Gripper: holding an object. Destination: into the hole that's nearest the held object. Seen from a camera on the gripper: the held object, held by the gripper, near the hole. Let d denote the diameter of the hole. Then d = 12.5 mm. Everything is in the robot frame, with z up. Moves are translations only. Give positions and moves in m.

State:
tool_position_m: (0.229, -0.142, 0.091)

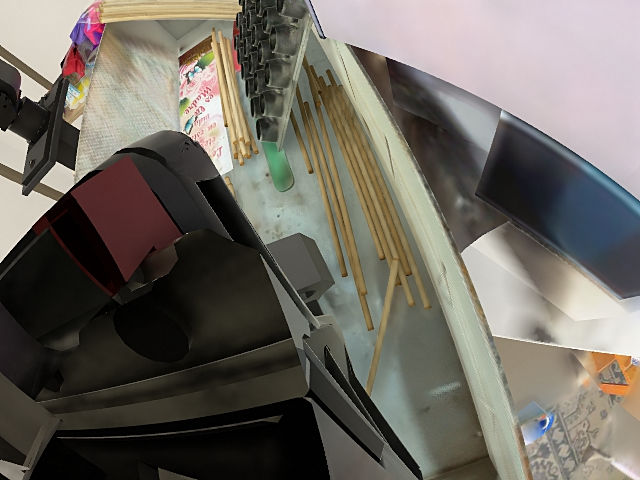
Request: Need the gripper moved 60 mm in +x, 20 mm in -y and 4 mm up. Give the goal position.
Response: (0.289, -0.162, 0.095)
